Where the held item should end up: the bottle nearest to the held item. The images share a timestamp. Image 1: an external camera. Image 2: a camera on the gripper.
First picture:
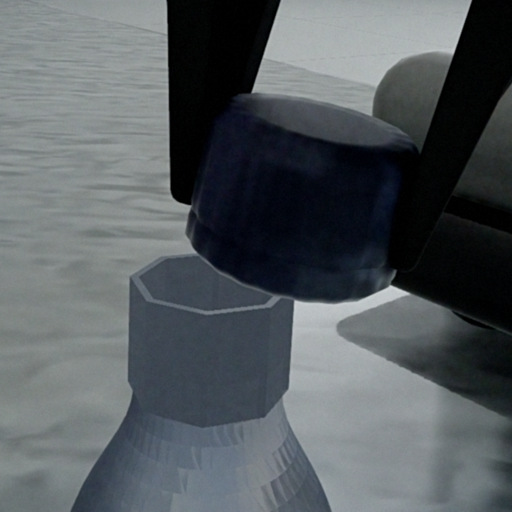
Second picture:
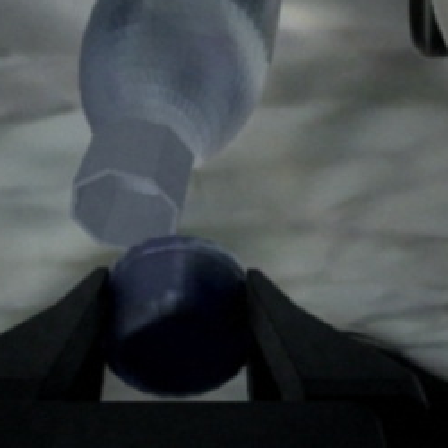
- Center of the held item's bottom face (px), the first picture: [287, 260]
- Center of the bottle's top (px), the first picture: [212, 280]
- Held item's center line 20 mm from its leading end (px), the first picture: [315, 144]
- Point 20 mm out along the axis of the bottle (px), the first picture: [217, 173]
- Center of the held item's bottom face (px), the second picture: [178, 278]
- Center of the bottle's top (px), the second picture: [123, 212]
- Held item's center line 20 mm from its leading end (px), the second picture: [176, 344]
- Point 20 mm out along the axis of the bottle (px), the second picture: [103, 272]
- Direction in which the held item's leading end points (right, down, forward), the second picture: [-0.03, -0.58, 0.81]
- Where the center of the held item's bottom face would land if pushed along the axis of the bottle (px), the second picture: [185, 249]
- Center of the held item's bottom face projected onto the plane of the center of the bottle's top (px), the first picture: [284, 316]

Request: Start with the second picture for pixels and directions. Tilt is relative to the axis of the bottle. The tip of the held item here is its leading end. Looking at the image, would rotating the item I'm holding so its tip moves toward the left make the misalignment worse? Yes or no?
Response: Yes

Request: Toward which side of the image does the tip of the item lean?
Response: Left

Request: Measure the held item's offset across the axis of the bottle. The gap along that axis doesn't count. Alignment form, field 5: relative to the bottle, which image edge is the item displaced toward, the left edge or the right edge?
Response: Right edge

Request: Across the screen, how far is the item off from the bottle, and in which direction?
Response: 18 mm to the right

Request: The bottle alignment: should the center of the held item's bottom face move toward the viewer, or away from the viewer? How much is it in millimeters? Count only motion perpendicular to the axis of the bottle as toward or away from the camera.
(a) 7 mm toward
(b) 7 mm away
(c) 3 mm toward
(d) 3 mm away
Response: a

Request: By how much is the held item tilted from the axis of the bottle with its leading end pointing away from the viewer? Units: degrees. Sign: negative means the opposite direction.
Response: 3.1

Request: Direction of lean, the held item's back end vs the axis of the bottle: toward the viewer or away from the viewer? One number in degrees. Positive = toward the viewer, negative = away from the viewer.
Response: 3.1
